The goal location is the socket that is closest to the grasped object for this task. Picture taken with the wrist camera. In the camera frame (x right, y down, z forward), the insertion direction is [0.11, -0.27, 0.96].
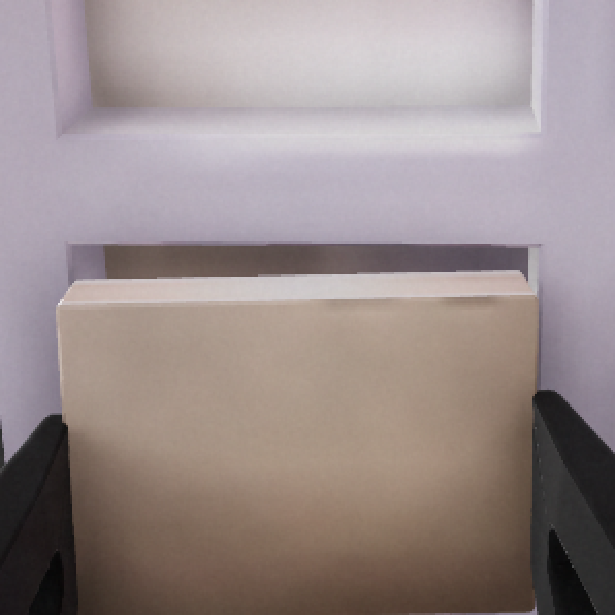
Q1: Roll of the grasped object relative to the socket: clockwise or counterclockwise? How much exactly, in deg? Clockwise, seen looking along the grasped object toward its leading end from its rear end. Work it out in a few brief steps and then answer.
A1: Across its leading end, its midline runs from (81, 430) to (521, 422)
Matched to the socket, that would run from (81, 431) to (521, 421)
So it's rolled about 0°
So: 0°
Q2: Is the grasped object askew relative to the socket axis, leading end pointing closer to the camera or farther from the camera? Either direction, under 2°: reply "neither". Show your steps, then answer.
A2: If it were straight, the grasped object would be seen about 30° from end-on
It's seen about 24° from end-on
Its rear end leans 30 - 24 = 6° closer to the camera, so its leading end points farther from the camera
So: Farther
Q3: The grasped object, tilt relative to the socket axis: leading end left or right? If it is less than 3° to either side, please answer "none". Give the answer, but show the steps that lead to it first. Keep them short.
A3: Leading end at (301, 426)
10 mm back along its center line: (300, 463)
If it were straight, that would be at (291, 471)
The difference has a component of 7.1 px right
At about 9.03 px/mm, that's 7.1 / 9.03 = 0.8 mm
Its rear end leans asin(0.8 / 10) = 5° that way, so its leading end points left
So: Left
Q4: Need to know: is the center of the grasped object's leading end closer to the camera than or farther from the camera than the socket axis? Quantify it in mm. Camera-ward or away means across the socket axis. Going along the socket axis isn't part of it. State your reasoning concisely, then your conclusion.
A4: Leading end at (301, 426), socket at (304, 401)
Gap along the axis ≈ 5.5 mm
Pushed straight in, it lands at (305, 403)
Its miss has a component of 2.4 px farther from the camera
Scale that way ≈ 7.26 px/mm
Offset = 2.4 / 7.26 = 0.3 mm
So: 0.3 mm farther
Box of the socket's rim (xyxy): [67, 242, 541, 554]
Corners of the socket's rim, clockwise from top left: (67, 242), (541, 246), (534, 554), (94, 538)
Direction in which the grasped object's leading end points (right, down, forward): [0.01, -0.17, 0.99]
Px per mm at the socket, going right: 8.1
